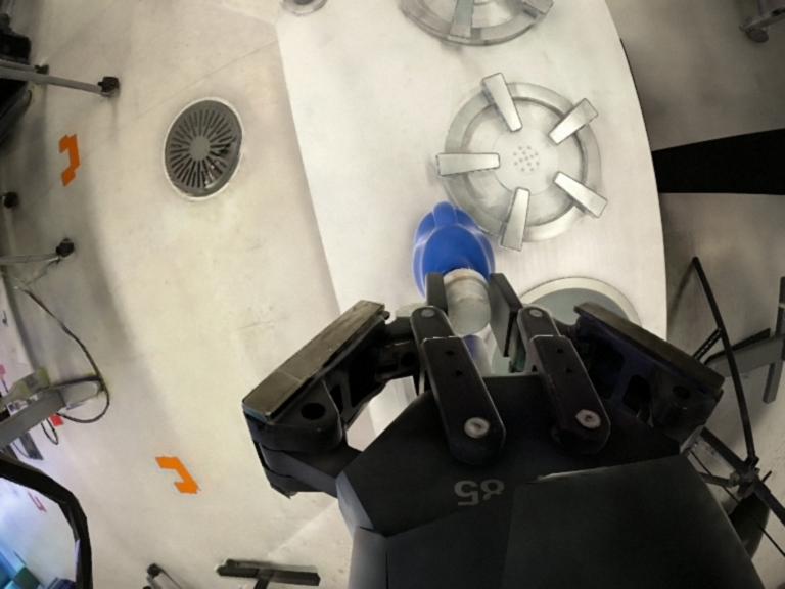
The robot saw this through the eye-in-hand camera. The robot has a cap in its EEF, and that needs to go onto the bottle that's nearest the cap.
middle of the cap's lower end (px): (462, 291)
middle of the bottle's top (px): (458, 282)
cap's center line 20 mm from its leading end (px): (468, 312)
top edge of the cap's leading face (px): (464, 267)
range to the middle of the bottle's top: 19.9 cm
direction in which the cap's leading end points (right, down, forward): [0.04, -0.45, 0.89]
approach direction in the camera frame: [0.11, -0.24, 0.97]
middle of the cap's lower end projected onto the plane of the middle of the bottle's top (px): (459, 283)
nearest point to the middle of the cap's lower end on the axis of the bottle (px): (461, 291)
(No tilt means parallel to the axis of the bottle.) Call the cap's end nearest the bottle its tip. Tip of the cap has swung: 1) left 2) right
1
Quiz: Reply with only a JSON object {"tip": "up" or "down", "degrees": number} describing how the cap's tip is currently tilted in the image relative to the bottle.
{"tip": "up", "degrees": 12.9}
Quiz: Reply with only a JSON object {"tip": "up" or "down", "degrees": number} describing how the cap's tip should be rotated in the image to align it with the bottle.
{"tip": "down", "degrees": 12.9}
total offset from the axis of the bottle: 0.6 mm
